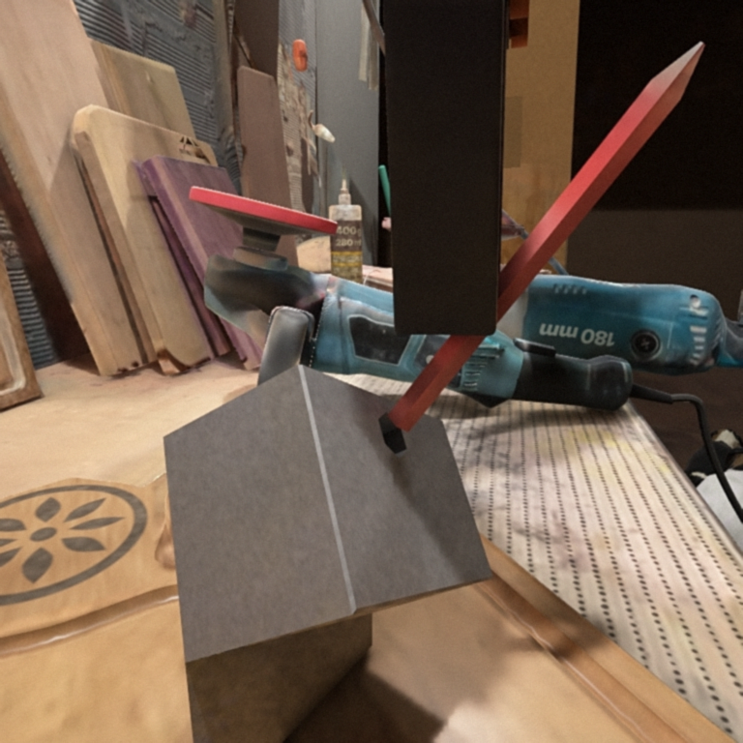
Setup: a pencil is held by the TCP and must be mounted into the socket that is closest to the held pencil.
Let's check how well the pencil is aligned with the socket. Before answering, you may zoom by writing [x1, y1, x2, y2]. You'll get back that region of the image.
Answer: [350, 310, 530, 490]
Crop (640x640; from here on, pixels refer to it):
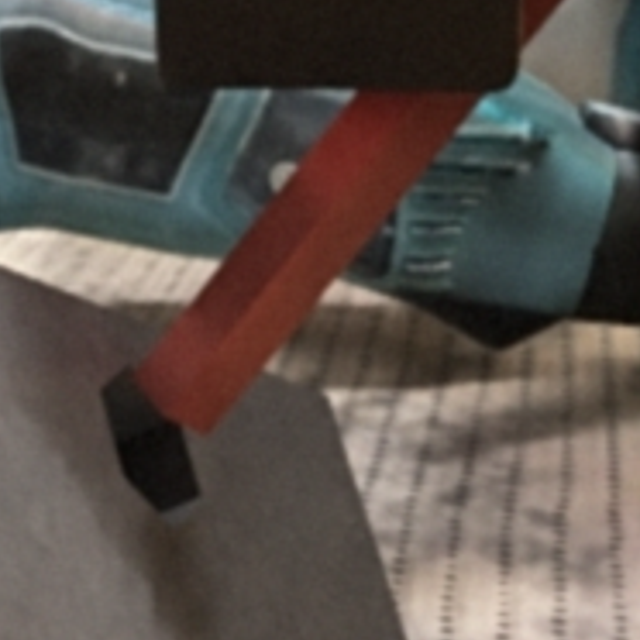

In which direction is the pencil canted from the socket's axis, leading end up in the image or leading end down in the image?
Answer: Down

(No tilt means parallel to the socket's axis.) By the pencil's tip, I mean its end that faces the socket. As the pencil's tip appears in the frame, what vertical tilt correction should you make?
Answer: Tip tilted up

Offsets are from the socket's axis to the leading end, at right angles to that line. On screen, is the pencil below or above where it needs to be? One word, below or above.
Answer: above

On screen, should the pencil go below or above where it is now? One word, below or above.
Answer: below

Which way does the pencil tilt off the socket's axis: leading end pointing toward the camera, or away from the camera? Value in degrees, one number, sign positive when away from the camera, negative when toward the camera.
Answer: 2

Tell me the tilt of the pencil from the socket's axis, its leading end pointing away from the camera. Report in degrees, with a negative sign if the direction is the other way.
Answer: 2

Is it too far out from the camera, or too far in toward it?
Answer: Too far out from the camera, 2.2 mm.

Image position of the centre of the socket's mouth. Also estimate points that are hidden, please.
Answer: (152, 444)

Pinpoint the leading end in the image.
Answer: (175, 398)

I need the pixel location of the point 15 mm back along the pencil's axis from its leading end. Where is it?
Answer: (306, 235)

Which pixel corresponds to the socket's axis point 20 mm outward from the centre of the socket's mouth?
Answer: (412, 332)

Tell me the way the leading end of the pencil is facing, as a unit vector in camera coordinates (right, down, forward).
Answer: [-0.57, 0.76, 0.33]

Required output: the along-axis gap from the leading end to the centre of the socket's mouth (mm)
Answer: 2.1

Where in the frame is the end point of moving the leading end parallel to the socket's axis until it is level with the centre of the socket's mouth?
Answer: (150, 409)
